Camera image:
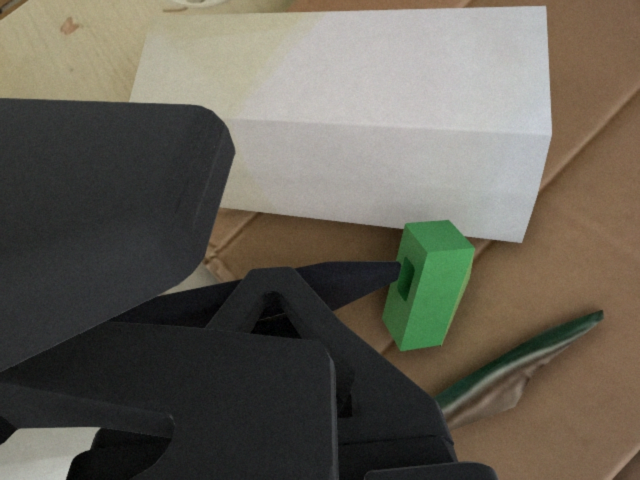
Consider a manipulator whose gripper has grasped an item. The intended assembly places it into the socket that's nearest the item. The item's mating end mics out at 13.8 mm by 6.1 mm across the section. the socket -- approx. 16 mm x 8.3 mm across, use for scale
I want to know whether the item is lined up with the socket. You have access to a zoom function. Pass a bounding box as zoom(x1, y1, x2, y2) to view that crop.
zoom(280, 180, 420, 320)
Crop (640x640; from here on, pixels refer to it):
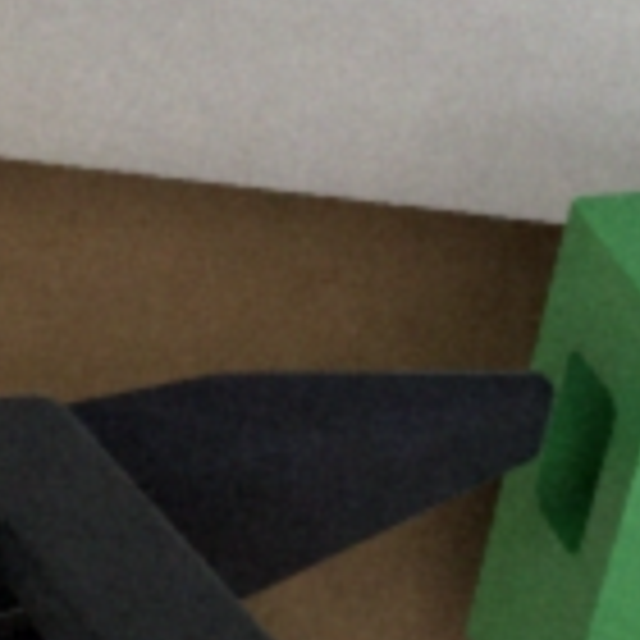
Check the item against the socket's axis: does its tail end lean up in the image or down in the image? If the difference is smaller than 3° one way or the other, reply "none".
down
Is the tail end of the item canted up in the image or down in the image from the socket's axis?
down
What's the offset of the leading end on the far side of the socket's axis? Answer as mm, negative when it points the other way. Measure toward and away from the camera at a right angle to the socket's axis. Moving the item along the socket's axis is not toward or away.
-2
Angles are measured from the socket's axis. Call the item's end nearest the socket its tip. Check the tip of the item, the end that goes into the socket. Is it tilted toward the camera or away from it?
Toward the camera
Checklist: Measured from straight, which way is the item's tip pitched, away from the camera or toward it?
The tip is pitched 4° toward the camera.
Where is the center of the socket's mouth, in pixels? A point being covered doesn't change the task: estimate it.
(574, 454)
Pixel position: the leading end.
(546, 412)
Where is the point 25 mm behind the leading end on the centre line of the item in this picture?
(247, 485)
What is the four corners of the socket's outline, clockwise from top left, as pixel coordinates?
(572, 342), (619, 406), (575, 565), (532, 498)
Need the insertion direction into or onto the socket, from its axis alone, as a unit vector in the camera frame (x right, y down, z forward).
[0.95, -0.08, 0.30]
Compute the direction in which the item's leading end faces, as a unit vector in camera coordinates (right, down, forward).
[0.95, -0.21, 0.25]
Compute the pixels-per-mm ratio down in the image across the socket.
12.7
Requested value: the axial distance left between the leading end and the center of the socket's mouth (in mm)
3 mm
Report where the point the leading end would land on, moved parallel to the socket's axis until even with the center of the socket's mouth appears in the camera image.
(577, 408)
